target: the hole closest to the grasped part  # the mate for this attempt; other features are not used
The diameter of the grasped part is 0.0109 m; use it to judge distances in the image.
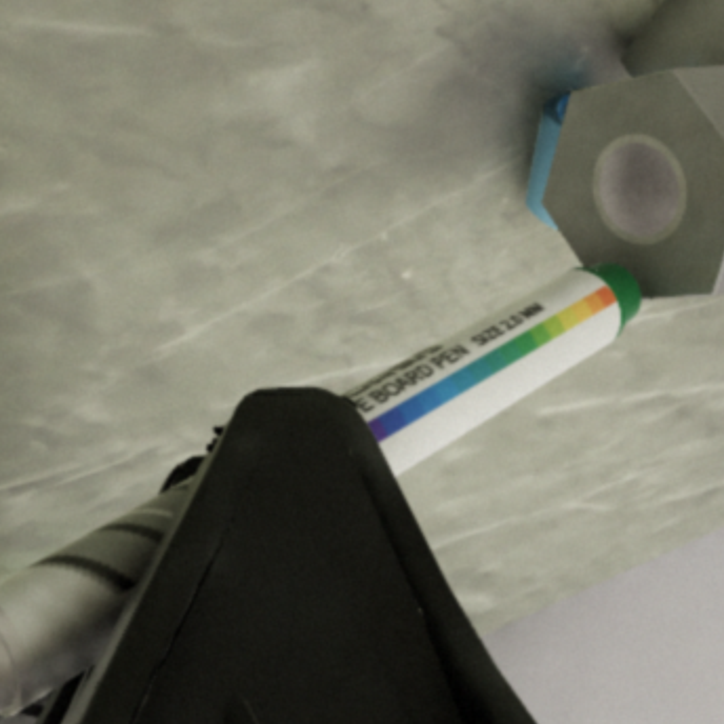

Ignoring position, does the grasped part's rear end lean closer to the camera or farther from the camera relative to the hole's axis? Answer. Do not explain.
closer
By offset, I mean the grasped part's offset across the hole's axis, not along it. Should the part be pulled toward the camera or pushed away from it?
pulled
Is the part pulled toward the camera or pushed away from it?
pushed
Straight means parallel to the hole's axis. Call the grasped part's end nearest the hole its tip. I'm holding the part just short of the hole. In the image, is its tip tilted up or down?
Up
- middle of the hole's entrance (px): [638, 189]
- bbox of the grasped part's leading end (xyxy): [586, 260, 643, 322]
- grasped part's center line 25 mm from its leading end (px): [509, 352]
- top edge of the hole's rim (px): [626, 143]
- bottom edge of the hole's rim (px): [649, 235]
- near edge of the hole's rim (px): [677, 179]
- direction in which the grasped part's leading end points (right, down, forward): [0.68, -0.20, 0.70]
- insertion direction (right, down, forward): [0.75, -0.06, 0.66]
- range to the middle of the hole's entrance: 18.1 cm
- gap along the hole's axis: 2 mm
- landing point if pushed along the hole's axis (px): [622, 289]
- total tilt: 9°
